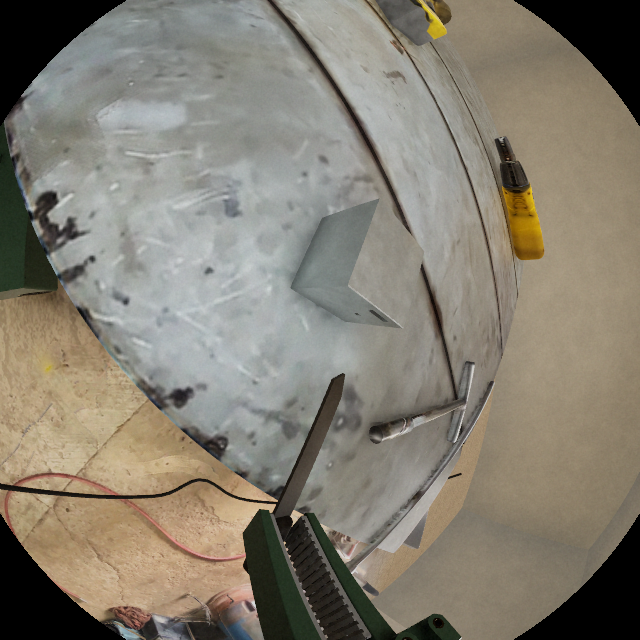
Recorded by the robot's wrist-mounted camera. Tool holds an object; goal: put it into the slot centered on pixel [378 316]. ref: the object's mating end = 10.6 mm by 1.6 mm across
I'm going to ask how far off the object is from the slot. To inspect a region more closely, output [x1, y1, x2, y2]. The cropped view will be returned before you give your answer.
[270, 250, 480, 460]
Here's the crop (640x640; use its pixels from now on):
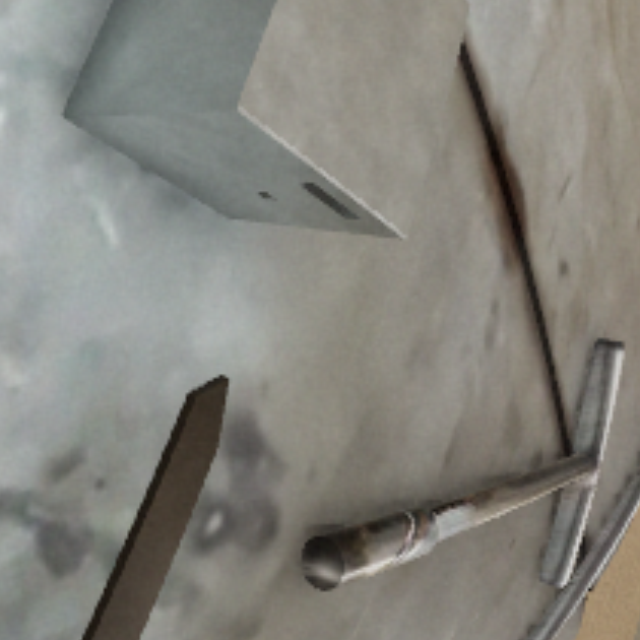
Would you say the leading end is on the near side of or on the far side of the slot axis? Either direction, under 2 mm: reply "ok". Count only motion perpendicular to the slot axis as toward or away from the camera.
Far side
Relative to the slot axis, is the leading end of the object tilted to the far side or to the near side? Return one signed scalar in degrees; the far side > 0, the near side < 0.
-0.7
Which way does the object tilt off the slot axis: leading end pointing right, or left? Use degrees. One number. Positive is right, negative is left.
+0.7
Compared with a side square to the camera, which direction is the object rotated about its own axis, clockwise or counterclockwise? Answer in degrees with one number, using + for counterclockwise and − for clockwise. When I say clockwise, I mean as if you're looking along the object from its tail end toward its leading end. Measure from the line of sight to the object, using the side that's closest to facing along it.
+33.7
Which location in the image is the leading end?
[222, 375]
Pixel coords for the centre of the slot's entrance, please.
[329, 201]
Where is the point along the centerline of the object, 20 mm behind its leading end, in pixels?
[170, 504]
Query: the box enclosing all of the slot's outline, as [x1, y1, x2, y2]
[294, 181, 362, 219]
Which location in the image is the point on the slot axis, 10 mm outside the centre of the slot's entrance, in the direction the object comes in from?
[306, 268]
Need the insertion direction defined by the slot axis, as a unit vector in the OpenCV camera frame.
[0.36, -0.91, 0.19]
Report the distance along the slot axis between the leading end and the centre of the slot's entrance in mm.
27 mm
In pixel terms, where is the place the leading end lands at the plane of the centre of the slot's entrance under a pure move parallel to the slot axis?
[285, 202]
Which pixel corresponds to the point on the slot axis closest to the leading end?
[263, 388]
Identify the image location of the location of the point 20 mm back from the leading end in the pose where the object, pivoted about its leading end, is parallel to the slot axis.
[171, 504]
